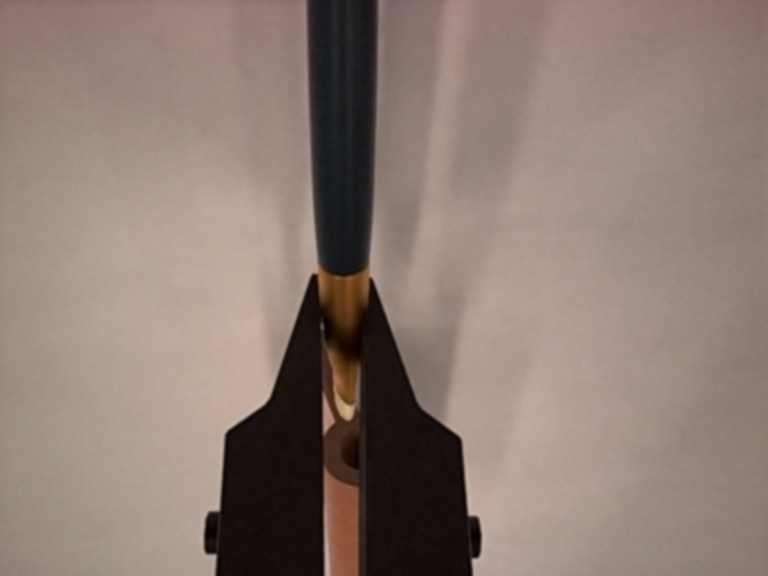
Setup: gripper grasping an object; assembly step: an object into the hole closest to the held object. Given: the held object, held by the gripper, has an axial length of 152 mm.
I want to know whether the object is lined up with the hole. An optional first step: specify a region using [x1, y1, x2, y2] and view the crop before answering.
[270, 320, 450, 500]
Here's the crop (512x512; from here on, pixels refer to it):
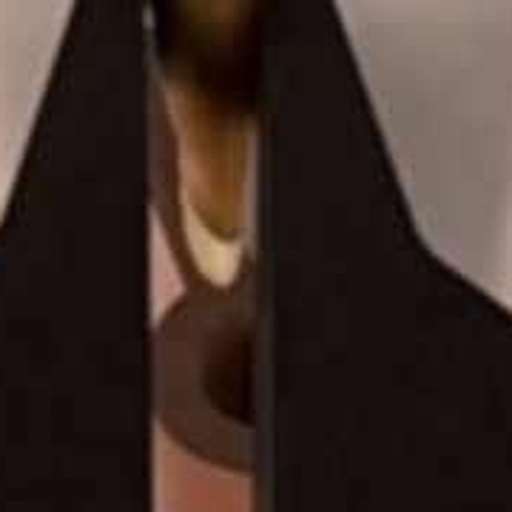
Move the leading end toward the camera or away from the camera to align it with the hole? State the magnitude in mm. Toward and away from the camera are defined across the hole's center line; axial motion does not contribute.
4.2 mm toward
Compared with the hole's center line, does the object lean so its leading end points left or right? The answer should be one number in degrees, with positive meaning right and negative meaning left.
-1
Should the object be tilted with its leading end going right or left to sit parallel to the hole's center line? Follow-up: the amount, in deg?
1° right
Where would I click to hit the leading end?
(211, 268)
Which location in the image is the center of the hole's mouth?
(263, 366)
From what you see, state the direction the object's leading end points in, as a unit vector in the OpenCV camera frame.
[-0.03, 0.61, 0.79]
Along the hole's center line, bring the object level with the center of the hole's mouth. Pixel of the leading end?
(212, 311)
